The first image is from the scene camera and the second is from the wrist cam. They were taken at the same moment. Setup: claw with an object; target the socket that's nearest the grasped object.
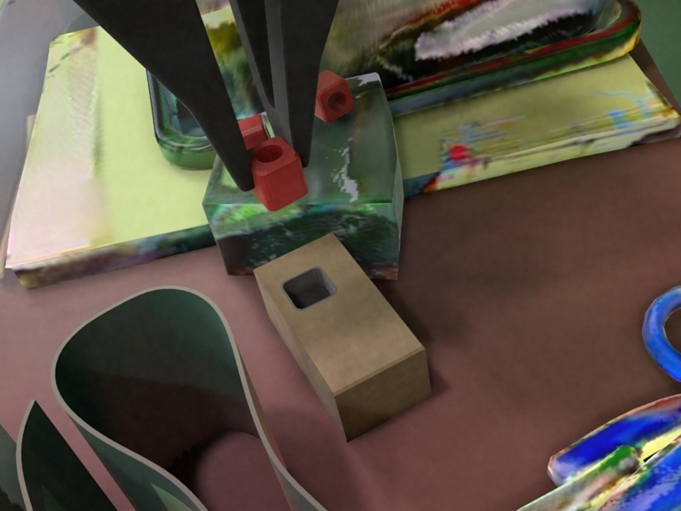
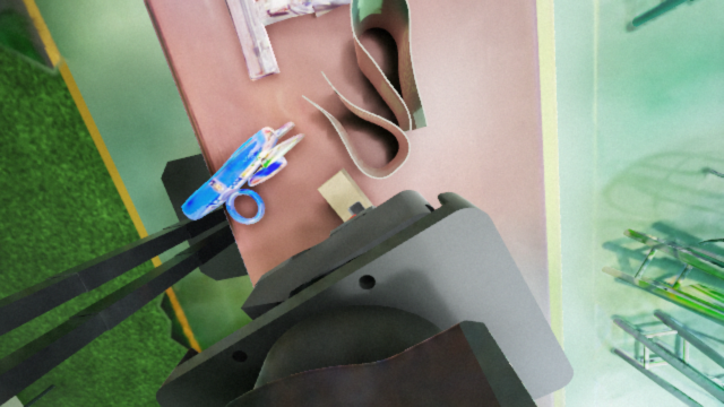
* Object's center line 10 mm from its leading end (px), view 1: [271, 160]
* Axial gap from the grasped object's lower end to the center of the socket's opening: 33.7 mm
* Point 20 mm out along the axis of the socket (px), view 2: [355, 217]
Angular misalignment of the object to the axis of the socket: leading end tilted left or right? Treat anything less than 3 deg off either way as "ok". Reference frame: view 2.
ok
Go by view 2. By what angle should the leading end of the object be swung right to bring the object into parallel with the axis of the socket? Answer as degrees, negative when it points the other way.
1
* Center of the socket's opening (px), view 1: [308, 288]
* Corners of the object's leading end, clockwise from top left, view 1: [251, 192], [290, 172], [312, 194], [271, 215]
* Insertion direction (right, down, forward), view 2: [0.04, -0.25, 0.97]
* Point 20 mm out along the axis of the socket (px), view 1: [293, 234]
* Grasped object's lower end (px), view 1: [281, 193]
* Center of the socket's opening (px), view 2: [357, 210]
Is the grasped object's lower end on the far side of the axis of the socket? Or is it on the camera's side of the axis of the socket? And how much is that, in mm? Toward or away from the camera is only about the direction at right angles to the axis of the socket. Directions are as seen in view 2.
0.2 mm to the camera's side
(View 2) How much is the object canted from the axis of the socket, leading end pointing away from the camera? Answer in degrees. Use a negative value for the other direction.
0
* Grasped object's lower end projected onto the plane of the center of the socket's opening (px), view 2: [357, 210]
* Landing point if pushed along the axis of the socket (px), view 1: [307, 288]
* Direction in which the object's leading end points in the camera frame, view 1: [0.17, 0.69, 0.70]
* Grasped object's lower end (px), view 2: [354, 223]
